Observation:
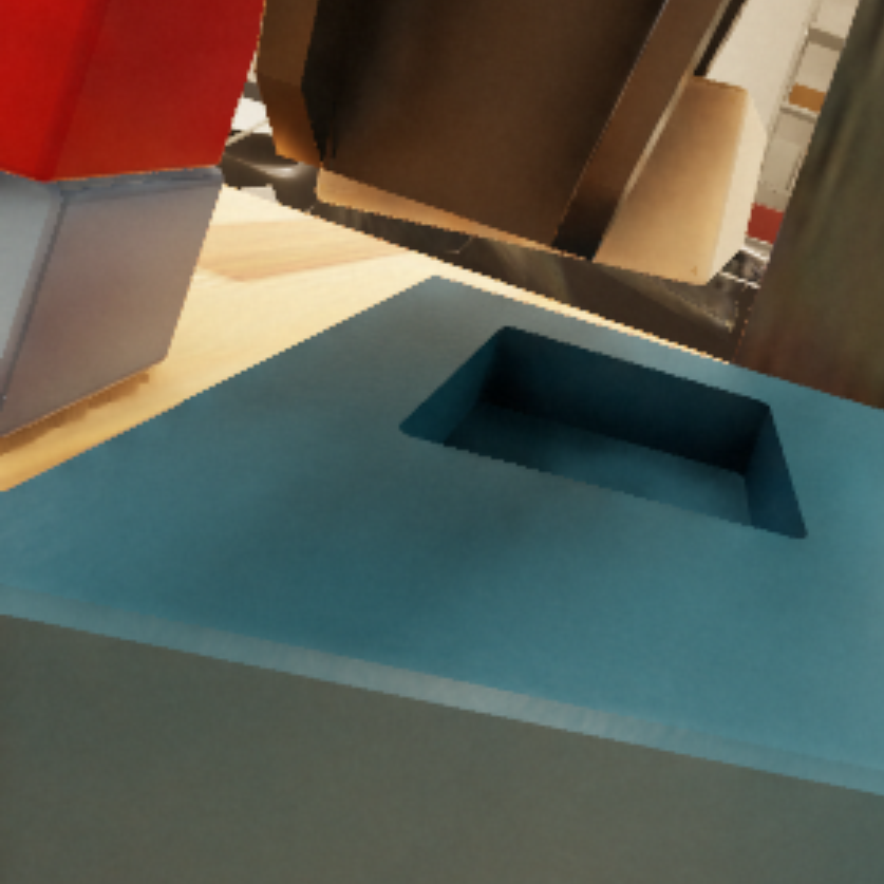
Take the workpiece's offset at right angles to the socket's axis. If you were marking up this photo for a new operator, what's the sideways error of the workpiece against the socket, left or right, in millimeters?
Left, 10.4 mm

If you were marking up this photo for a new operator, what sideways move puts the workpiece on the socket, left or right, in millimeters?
Right, 10.4 mm

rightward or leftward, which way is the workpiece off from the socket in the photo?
leftward

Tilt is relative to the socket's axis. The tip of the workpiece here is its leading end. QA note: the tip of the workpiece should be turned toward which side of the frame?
Left
